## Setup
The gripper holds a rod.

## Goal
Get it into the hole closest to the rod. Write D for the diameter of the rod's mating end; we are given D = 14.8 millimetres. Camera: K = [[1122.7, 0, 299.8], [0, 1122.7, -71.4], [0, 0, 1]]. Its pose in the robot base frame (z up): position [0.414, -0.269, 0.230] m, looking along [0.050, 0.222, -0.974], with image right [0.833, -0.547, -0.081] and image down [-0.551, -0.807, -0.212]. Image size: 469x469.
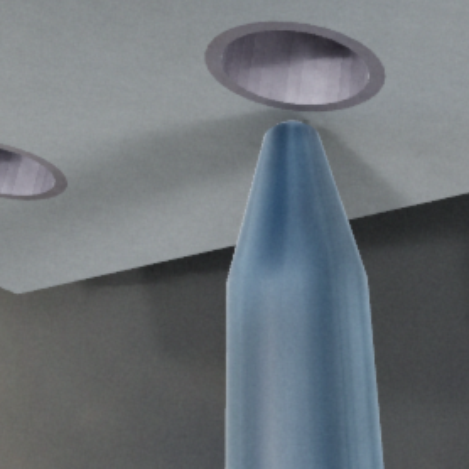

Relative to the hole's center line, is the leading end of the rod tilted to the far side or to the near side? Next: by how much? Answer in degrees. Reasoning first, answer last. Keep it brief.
If it were straight, the rod would be seen about 64° from end-on
It's seen about 56° from end-on
Its rear end leans 64 - 56 = 8° to the near side, so its leading end points to the far side
Answer: Far side, 8 deg
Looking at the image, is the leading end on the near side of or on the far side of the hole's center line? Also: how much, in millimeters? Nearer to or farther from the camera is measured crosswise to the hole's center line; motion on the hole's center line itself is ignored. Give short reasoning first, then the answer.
Leading end at (291, 130), hole at (294, 69)
Gap along the axis ≈ 1.9 mm
Pushed straight in, it lands at (293, 115)
Its miss has a component of 46.3 px to the far side
Scale that way ≈ 4.08 px/mm
Offset = 46.3 / 4.08 = 11.3 mm
Answer: Far side, 11.3 mm
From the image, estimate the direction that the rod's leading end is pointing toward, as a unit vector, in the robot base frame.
[0.40, 0.76, -0.52]
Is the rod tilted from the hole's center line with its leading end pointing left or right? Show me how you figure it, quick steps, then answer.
Leading end at (291, 130)
30 mm back along its center line: (301, 387)
If it were straight, that would be at (255, 399)
The difference has a component of 43.0 px right
At about 10.0 px/mm, that's 43.0 / 10.0 = 4.3 mm
Its rear end leans asin(4.3 / 30) = 8° that way, so its leading end points left
Answer: Left
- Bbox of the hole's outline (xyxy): [220, 30, 369, 104]
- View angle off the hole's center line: 61 deg
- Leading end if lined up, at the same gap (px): (292, 84)
